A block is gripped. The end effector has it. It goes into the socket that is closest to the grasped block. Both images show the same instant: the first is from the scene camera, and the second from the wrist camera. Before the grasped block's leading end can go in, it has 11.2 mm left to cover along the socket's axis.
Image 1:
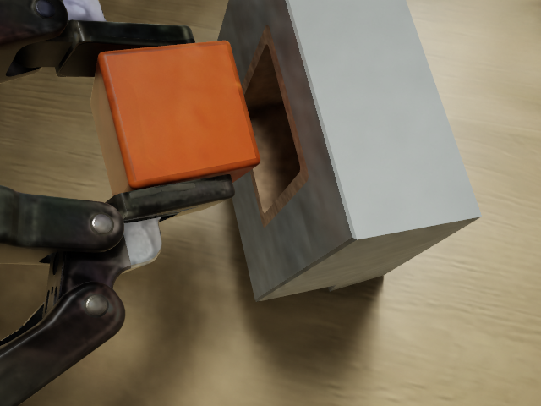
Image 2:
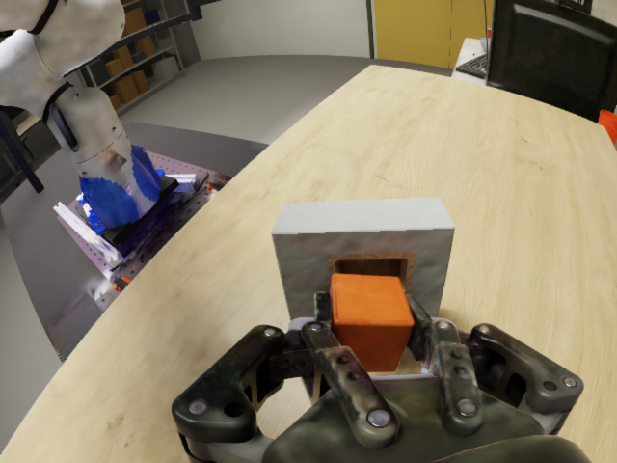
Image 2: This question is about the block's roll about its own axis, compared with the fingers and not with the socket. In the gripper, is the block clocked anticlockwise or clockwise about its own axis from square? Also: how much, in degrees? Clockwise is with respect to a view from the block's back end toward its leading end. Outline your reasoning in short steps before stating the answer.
Across its leading end, its midline runs from (328, 298) to (392, 301)
Square in the fingers, that would run from (328, 299) to (392, 300)
So it's rolled about 1° clockwise
Answer: Clockwise, 1°
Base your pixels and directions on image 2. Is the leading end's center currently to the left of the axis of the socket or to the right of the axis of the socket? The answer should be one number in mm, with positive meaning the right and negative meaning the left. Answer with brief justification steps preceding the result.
Leading end at (361, 300), socket at (371, 286)
Gap along the axis ≈ 11.2 mm
Pushed straight in, it lands at (361, 287)
Its miss has a component of 10.4 px to the left
Scale that way ≈ 1.6 px/mm
Offset = 10.4 / 1.6 = 6.5 mm
Answer: -6.5
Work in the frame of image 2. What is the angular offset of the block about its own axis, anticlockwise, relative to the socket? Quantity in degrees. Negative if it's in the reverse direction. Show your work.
Across its leading end, its midline runs from (328, 298) to (392, 301)
Matched to the socket, that would run from (328, 302) to (393, 297)
So it's rolled about 10° clockwise
Answer: -10
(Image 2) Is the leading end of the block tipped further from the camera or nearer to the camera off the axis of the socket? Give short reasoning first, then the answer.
If it were straight, the block would be seen about 45° from end-on
It's seen about 42° from end-on
Its back end leans 45 - 42 = 3° nearer to the camera, so its leading end points further from the camera
Answer: Further
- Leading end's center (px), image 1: (228, 120)
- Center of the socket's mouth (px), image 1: (265, 134)
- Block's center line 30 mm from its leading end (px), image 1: (138, 134)
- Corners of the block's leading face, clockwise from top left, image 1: (231, 38), (264, 163), (226, 189), (199, 86)
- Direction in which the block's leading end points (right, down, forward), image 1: [0.90, -0.20, 0.39]
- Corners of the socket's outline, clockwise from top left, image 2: (335, 260), (407, 258), (402, 309), (339, 311)
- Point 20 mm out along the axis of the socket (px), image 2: (372, 310)
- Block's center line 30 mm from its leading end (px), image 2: (366, 337)
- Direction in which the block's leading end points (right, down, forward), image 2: [0.04, -0.48, 0.88]
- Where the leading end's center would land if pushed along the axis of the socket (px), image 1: (260, 117)
